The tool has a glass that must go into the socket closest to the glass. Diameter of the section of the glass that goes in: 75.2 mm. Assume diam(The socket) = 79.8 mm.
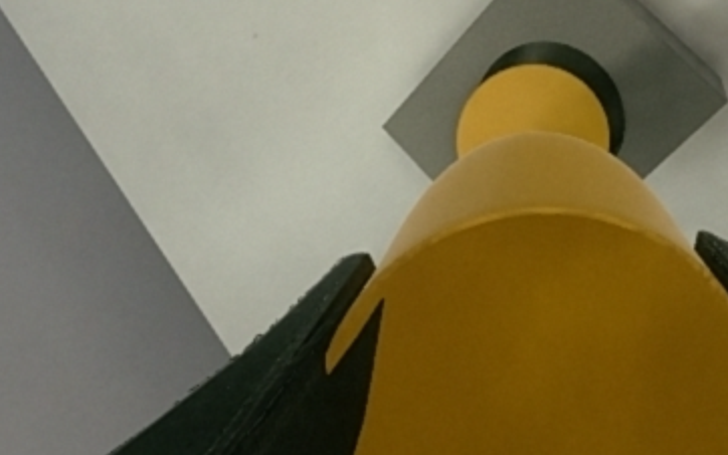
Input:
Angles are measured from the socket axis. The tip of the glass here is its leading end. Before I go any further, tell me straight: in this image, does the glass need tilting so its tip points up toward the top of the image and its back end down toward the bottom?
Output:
Yes
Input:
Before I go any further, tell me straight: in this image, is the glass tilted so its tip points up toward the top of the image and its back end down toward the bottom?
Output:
No
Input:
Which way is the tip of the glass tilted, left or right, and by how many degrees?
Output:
Left, 17 degrees
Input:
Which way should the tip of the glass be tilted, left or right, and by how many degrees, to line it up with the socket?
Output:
Right, 17 degrees
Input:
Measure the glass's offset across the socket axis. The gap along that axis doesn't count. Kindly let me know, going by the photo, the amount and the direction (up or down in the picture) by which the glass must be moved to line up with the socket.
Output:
Up, 7.0 mm
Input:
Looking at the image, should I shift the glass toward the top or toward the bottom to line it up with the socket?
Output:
Shift it toward the top of the image.
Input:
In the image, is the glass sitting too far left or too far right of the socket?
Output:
Left
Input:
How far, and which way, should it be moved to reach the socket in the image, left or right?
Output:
3.5 mm right
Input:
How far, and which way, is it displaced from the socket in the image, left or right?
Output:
3.5 mm left
